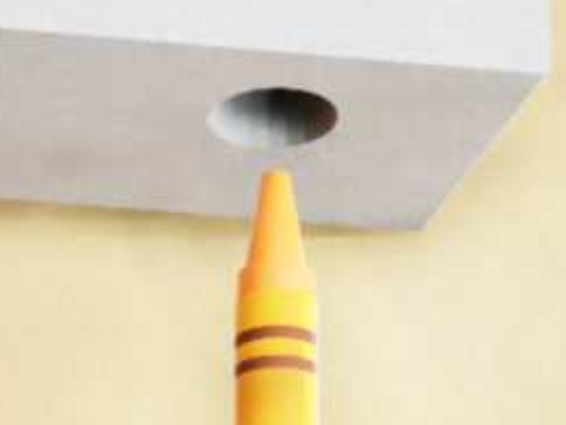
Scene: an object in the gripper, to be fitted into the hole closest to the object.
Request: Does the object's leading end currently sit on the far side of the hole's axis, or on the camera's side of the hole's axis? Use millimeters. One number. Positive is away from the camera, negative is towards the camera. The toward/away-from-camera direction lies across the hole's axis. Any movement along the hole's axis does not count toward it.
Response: 2
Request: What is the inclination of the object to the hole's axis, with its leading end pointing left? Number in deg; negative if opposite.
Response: 1
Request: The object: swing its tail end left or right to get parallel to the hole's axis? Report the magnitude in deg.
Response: 1° left
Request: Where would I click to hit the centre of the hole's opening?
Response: [273, 119]
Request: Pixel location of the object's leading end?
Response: [275, 172]
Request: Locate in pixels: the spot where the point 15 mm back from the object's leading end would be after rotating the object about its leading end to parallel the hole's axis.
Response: [273, 313]
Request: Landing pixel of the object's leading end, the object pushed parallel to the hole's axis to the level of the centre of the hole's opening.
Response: [275, 126]
